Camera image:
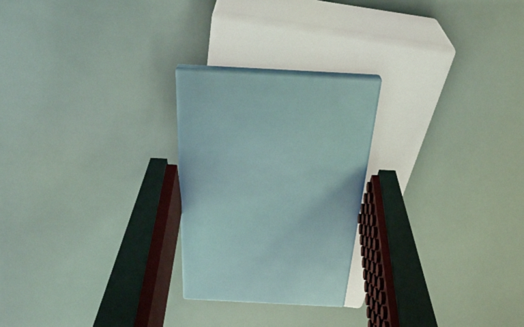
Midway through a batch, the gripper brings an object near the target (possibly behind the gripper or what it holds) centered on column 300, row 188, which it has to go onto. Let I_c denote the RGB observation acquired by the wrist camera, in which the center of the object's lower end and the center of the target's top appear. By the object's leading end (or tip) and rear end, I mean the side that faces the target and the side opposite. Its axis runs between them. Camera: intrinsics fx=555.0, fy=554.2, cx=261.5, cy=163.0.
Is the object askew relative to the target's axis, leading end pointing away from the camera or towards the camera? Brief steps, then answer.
If it were straight, the object would be seen about 38° from end-on
It's seen about 34° from end-on
Its rear end leans 38 - 34 = 4° towards the camera, so its leading end points away from the camera
Answer: Away
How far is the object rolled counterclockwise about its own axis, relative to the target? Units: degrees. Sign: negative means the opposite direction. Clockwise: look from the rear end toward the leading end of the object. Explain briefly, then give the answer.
Across its leading end, its midline runs from (181, 192) to (359, 201)
Matched to the target, that would run from (181, 184) to (357, 208)
So it's rolled about 6° counterclockwise
Answer: 6
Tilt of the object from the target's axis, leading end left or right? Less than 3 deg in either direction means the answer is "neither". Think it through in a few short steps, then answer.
Leading end at (270, 196)
10 mm back along its center line: (270, 215)
If it were straight, that would be at (269, 217)
The difference has a component of 0.4 px right
At about 3.37 px/mm, that's 0.4 / 3.37 = 0.1 mm
Its rear end leans asin(0.1 / 10) = 1° that way, so its leading end points left
Answer: neither
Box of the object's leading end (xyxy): [177, 63, 380, 300]
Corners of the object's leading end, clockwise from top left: (177, 63), (380, 73), (343, 300), (184, 292)
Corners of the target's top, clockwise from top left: (211, 11), (459, 49), (362, 311), (185, 288)
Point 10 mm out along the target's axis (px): (301, 208)
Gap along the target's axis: 3.7 mm
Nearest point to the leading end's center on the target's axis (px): (300, 195)
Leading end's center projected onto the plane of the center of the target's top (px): (270, 189)
